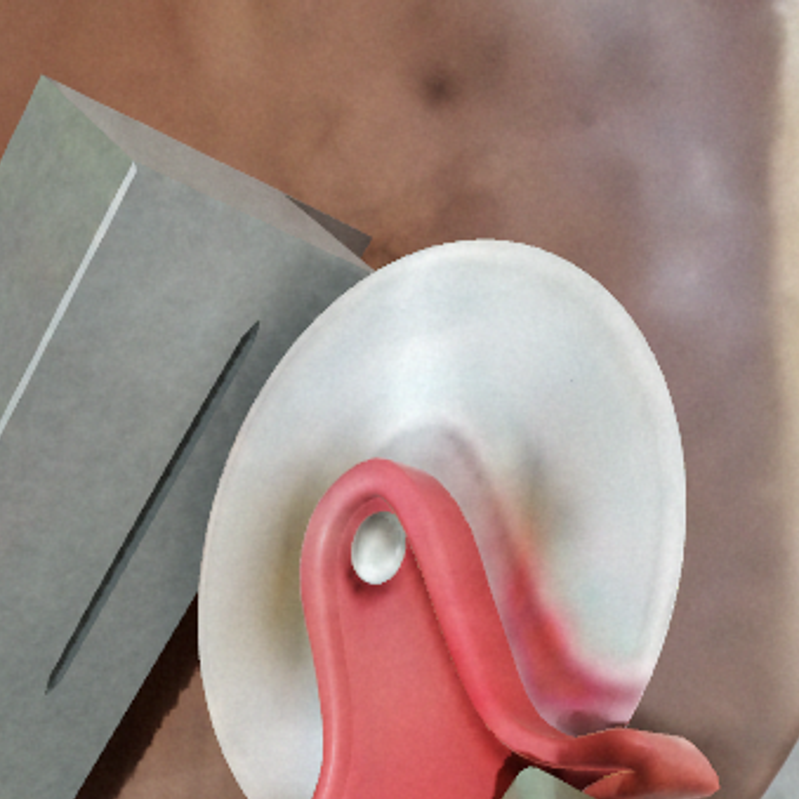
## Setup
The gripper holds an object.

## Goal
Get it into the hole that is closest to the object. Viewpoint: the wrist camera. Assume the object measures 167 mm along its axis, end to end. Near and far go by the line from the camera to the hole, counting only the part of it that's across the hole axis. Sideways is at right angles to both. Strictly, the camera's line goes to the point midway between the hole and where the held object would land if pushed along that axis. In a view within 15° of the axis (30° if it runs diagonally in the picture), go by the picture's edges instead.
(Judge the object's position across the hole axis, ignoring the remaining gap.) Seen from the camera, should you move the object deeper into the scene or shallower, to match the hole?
Deeper

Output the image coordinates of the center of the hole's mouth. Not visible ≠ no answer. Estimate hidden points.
(146, 517)

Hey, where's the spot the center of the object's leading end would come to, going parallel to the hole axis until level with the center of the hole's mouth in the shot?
(249, 371)

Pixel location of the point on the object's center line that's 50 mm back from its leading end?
(471, 637)

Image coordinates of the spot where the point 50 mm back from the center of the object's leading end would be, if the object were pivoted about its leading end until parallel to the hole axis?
(492, 625)

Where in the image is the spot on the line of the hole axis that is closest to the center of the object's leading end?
(158, 534)

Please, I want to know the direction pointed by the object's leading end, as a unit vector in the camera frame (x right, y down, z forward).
[-0.47, -0.61, 0.64]

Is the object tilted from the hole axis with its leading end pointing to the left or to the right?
right

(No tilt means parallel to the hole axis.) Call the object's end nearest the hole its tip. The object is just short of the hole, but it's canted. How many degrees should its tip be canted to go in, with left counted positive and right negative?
+2.9°

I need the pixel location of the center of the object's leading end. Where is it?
(263, 387)
